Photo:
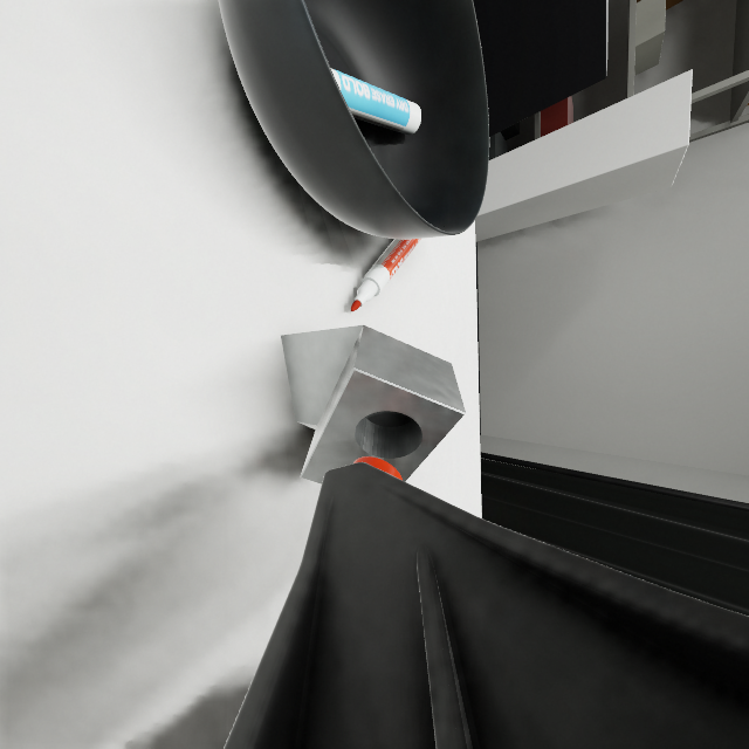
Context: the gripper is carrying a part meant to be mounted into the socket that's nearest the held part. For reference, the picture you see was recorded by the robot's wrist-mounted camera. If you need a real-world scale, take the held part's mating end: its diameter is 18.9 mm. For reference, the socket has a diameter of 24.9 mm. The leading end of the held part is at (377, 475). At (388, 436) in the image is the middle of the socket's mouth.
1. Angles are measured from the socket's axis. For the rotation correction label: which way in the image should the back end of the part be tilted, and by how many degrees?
Right, 17°
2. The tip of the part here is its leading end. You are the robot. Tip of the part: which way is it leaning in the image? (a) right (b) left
a
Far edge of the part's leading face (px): (377, 490)
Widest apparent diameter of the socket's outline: 68 px
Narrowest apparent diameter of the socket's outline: 47 px
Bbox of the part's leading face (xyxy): [353, 455, 403, 493]
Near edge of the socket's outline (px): (389, 411)
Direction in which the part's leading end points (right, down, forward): [0.36, -0.53, 0.77]
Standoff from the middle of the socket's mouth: 18 mm
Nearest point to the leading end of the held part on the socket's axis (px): (386, 478)
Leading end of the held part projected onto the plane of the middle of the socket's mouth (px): (380, 433)
